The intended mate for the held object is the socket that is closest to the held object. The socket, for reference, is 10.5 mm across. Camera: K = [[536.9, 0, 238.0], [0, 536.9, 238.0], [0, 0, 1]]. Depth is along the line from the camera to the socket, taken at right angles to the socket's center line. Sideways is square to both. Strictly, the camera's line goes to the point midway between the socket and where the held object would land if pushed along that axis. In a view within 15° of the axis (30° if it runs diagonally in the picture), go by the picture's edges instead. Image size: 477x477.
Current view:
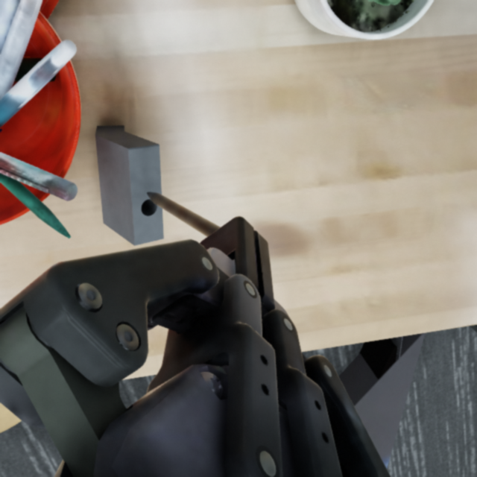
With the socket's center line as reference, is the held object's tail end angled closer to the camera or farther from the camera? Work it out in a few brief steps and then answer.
If it were straight, the held object would be seen about 31° from end-on
It's seen about 15° from end-on
Its tail end leans 31 - 15 = 16° closer to the camera, so its leading end points farther from the camera
Answer: closer

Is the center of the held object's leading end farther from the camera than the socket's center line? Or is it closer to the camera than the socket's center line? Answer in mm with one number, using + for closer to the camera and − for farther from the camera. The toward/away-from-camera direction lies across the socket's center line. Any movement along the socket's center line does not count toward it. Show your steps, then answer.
Leading end at (148, 193), socket at (149, 207)
Gap along the axis ≈ 2.4 mm
Pushed straight in, it lands at (146, 192)
Its miss has a component of 10.0 px closer to the camera
Scale that way ≈ 1.46 px/mm
Offset = 10.0 / 1.46 = 6.8 mm
Answer: 6.8
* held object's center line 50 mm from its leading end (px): (171, 206)
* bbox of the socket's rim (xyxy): [141, 199, 157, 215]
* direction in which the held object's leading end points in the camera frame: [-0.38, -0.21, 0.90]
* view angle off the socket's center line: 31°
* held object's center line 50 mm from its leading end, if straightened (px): (192, 216)
